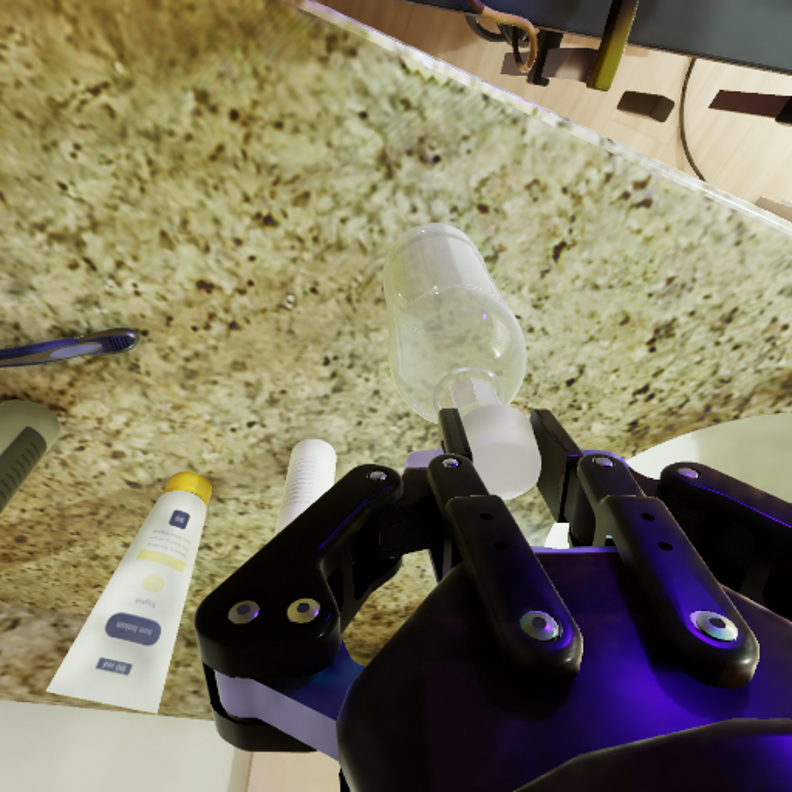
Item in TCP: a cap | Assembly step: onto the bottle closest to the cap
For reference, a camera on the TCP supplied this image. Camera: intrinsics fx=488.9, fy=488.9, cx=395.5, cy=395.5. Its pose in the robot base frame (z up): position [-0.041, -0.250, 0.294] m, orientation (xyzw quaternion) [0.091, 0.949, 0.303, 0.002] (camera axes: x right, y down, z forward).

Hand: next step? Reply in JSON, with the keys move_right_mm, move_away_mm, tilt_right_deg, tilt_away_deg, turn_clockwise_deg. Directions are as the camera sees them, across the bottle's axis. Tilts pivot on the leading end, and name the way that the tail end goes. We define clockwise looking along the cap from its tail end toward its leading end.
{"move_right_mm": -4.2, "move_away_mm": -2.6, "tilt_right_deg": 4, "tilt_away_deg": 1, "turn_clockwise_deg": 0}
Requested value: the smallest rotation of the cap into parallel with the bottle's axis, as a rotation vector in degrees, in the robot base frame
[0, -4, 0]
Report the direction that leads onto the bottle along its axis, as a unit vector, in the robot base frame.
[0.00, 0.00, -1.00]
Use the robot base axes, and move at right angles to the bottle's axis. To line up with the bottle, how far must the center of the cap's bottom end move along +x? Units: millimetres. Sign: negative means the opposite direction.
+4.5
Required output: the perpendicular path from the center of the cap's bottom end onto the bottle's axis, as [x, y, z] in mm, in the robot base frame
[4.5, -2.0, 0.0]
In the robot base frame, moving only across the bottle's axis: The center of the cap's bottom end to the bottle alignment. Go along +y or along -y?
-y
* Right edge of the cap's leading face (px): x=531, y=426
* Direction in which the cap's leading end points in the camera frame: [0.02, -0.58, 0.81]
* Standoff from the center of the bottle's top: 4.3 mm
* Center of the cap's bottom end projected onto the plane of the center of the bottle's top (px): x=489, y=428
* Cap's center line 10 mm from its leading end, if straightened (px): x=498, y=455
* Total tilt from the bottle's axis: 4.0°
